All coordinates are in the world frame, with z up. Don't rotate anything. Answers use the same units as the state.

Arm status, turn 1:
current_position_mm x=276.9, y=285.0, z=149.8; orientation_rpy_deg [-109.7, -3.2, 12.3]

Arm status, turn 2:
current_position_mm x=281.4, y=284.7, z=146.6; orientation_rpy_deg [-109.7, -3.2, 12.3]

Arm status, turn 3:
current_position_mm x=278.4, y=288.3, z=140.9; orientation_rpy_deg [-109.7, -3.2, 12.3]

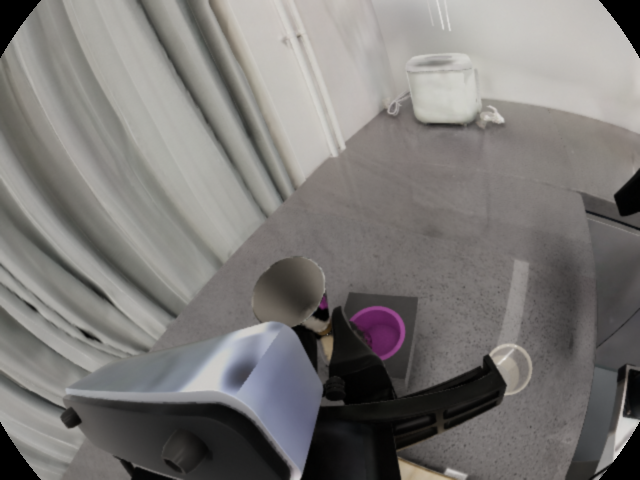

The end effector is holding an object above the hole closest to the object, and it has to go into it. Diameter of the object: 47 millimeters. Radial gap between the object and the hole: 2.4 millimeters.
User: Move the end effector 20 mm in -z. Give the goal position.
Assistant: x=278.4, y=288.3, z=120.9

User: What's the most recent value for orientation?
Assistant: [-109.7, -3.2, 12.3]

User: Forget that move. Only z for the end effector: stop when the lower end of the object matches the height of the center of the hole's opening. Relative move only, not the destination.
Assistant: x=0.0, y=0.0, z=-25.2

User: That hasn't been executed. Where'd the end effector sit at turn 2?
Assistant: x=281.4, y=284.7, z=146.6
